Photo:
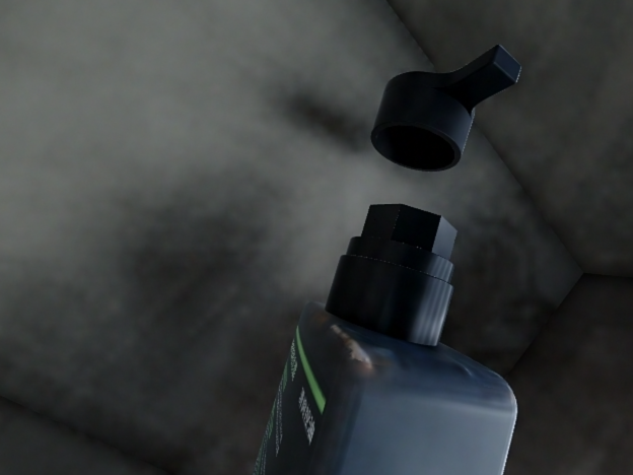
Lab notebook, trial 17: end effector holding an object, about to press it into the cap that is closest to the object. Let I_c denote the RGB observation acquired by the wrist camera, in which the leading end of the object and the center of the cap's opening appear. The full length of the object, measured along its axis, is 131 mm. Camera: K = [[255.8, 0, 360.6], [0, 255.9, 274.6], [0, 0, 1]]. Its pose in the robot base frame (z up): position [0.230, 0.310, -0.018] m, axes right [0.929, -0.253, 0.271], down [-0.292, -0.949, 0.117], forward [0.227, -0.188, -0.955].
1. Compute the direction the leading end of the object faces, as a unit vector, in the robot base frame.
[0.56, 0.83, -0.09]
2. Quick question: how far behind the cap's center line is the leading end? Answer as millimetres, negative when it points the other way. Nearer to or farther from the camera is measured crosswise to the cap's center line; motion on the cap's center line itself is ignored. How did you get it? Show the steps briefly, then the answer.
Leading end at (409, 222), cap at (414, 150)
Gap along the axis ≈ 26.6 mm
Pushed straight in, it lands at (439, 127)
Its miss has a component of 27.7 px toward the viewer
Scale that way ≈ 1.8 px/mm
Offset = 27.7 / 1.8 = 15.4 mm
=> -15.4
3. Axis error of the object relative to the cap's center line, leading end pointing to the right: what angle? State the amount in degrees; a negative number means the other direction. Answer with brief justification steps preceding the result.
Leading end at (409, 222)
50 mm back along its center line: (358, 403)
If it were straight, that would be at (356, 394)
The difference has a component of 3.6 px to the right
At about 3.72 px/mm, that's 3.6 / 3.72 = 1.0 mm
Its back end leans asin(1.0 / 50) = 1° that way, so its leading end points to the left
=> -1
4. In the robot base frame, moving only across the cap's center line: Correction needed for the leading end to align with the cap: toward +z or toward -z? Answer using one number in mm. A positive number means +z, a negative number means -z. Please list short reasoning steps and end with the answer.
Move to the right ≈ -5.1 mm, along [0.78, -0.50, 0.37]
Move away from the viewer ≈ 15.4 mm, along [0.31, -0.20, -0.93]
z: -5.1 × 0.37 + 15.4 × -0.93 = -16.2 mm
=> -16.2
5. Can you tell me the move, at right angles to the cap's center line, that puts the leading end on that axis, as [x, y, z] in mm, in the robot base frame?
[0.9, -0.6, -16.2]
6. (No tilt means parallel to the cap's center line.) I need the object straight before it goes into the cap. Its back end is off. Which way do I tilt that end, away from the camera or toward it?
Away from the camera.
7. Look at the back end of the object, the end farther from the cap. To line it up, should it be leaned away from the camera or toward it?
Away
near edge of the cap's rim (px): (419, 127)
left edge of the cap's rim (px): (375, 140)
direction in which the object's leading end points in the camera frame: [0.28, -0.96, 0.06]
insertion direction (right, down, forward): [0.29, -0.96, -0.03]
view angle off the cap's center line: 64 deg
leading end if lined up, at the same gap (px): (390, 227)
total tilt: 6 deg
